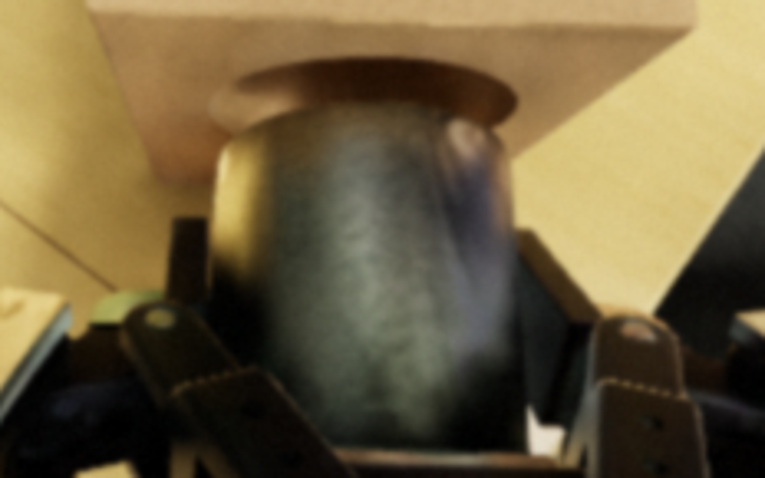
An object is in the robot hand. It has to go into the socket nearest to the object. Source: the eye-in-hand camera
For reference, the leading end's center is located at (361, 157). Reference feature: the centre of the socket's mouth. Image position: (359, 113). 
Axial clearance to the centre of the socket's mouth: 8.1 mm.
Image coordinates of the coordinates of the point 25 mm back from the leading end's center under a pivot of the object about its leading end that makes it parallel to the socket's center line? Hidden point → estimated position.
(359, 281)

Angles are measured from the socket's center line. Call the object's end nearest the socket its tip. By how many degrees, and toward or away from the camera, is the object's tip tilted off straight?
7 degrees, away from the camera.

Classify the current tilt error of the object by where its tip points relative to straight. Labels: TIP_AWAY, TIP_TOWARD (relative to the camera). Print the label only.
TIP_AWAY

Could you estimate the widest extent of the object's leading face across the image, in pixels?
282

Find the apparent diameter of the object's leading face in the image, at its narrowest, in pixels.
105

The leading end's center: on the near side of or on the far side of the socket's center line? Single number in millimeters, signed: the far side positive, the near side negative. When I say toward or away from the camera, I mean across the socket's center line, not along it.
3.1

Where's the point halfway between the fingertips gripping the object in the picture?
(346, 257)

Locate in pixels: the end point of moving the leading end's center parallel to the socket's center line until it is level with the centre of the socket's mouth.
(361, 118)

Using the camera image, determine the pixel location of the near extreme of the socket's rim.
(359, 56)

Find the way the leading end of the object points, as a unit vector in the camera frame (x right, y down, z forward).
[0.05, -0.97, 0.24]
